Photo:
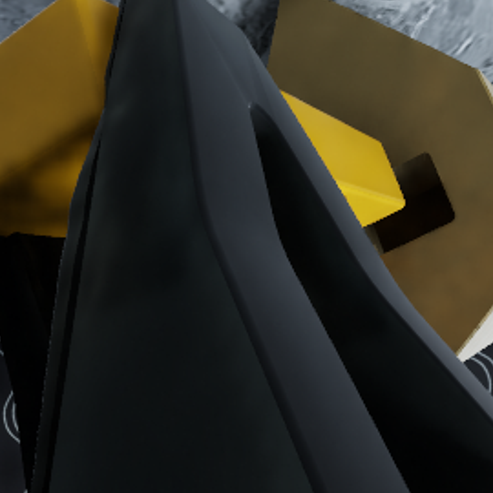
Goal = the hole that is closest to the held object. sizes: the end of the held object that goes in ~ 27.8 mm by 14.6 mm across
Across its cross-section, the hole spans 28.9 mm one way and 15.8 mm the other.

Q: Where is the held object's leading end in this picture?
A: [334, 202]

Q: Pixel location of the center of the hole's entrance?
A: [382, 214]

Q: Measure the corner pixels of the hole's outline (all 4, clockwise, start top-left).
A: [312, 209], [428, 150], [457, 219], [336, 275]

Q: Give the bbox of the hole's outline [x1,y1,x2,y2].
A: [312, 150, 457, 275]

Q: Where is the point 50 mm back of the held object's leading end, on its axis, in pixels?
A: [199, 169]

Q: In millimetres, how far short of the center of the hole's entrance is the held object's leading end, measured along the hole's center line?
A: 11.9 mm

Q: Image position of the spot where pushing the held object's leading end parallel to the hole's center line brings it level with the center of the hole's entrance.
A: [355, 206]

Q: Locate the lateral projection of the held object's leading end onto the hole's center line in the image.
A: [362, 211]

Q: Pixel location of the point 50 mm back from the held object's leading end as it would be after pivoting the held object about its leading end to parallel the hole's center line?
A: [195, 175]

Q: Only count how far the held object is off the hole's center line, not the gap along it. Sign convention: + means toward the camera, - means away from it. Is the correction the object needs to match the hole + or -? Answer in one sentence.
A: The correction is +.

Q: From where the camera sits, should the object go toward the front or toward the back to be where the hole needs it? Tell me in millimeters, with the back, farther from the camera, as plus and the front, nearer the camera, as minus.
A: -6.5 mm

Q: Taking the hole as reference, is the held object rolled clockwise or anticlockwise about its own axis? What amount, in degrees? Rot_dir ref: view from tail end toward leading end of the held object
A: 0°

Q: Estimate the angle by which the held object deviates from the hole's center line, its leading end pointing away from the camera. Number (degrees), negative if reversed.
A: 1

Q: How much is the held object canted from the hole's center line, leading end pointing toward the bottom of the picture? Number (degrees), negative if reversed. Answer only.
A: 1

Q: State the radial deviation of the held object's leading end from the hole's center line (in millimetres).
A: 6.5 mm
